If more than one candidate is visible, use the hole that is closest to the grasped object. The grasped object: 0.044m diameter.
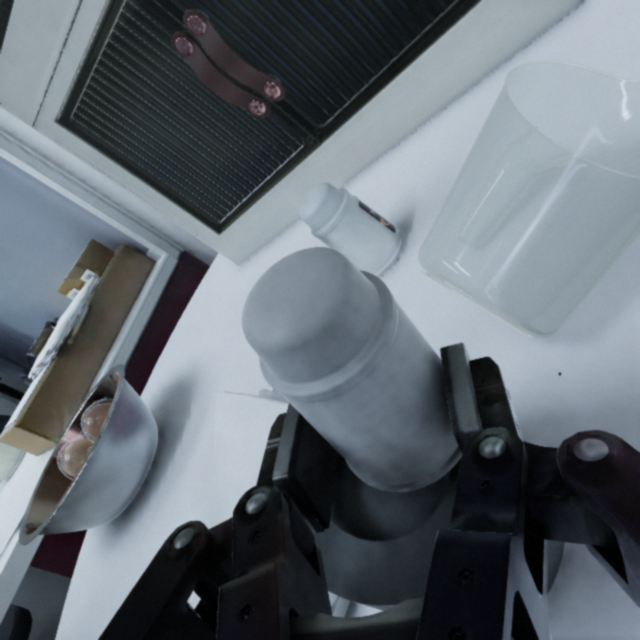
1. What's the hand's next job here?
Swing the grasped object's back end 3° right and 5° down in the image, pivoting on its leading end. Move the grasped object 11 mm left and 10 mm down in the image. Then slide it straight in.
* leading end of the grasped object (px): (406, 424)
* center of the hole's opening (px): (379, 464)
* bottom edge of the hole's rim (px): (384, 540)
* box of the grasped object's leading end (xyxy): [344, 365, 475, 493]
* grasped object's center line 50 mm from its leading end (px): (329, 336)
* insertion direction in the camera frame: [0.45, 0.52, 0.73]
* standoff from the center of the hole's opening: 2 mm
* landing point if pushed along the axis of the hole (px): (408, 427)
